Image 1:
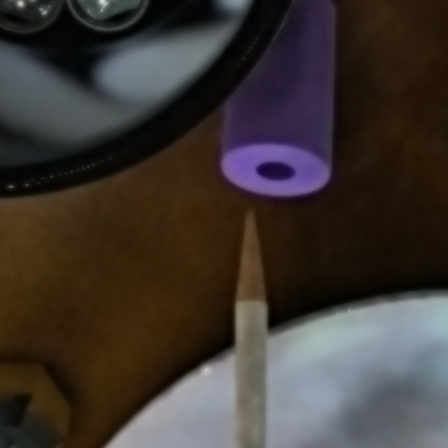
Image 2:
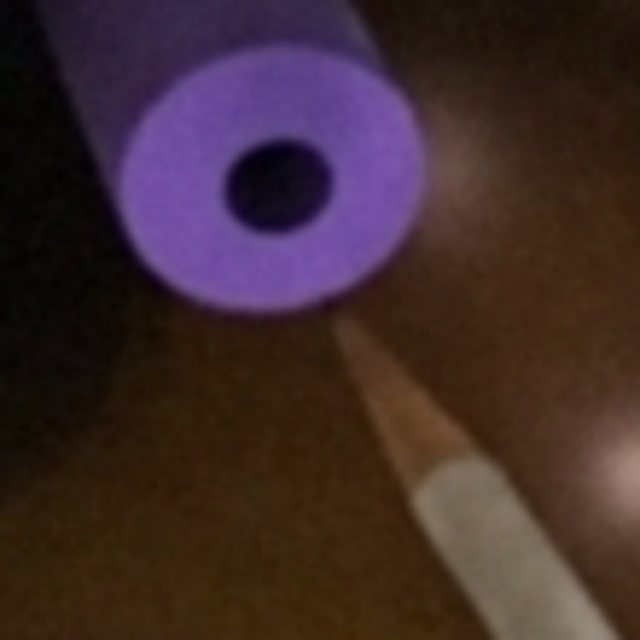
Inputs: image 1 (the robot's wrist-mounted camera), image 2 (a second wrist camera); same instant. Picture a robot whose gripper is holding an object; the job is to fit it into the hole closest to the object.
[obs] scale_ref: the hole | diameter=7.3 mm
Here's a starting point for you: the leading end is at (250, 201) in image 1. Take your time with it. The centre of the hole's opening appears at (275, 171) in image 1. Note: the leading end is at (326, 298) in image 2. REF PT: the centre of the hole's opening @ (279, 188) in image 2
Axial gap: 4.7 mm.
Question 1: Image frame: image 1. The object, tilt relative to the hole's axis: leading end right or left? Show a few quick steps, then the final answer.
Leading end at (250, 201)
30 mm back along its center line: (250, 353)
If it were straight, that would be at (237, 349)
The difference has a component of 13.3 px right
At about 5.52 px/mm, that's 13.3 / 5.52 = 2.4 mm
Its rear end leans asin(2.4 / 30) = 5° that way, so its leading end points left
Answer: Left

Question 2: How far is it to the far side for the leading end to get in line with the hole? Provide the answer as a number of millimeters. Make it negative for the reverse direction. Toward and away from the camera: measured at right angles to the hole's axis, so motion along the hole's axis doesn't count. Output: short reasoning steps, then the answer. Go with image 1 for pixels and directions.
Image 1: leading end at (250, 201), hole at (275, 171)
Image 2: leading end at (326, 298), hole at (279, 188)
Let g be the gap along the axis, d the offset away from image 1's camera, and s the offset to the right in image 1
s ≈ -4.3 mm
In image 1 it looks 6.1 mm out along the axis: 0.88 g + 0.48 d + 0.01 s = 6.1
In image 2 it looks -0.4 mm across the axis (right is positive): 0.67 d + 0.75 s = -0.4
Solving: g = 4.7 mm, d = 4.2 mm
Answer: -4.2

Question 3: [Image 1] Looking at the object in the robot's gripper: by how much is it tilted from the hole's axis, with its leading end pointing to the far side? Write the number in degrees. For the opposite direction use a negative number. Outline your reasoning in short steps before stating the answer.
Leading end at (250, 201)
30 mm back along its center line: (250, 353)
If it were straight, that would be at (237, 349)
The difference has a component of 2.8 px to the far side
At about 1.68 px/mm, that's 2.8 / 1.68 = 1.7 mm
Its rear end leans asin(1.7 / 30) = 3° that way, so its leading end points to the near side
Answer: -3

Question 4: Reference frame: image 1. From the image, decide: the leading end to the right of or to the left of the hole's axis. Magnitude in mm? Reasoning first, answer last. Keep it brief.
Leading end at (250, 201), hole at (275, 171)
Gap along the axis ≈ 4.7 mm
Pushed straight in, it lands at (252, 179)
Its miss has a component of 23.0 px left
Scale that way ≈ 5.3 px/mm
Offset = 23.0 / 5.3 = 4.3 mm
Answer: 4.3 mm left
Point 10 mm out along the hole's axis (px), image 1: (272, 218)
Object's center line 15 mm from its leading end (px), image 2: (417, 434)
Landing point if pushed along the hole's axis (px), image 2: (306, 257)
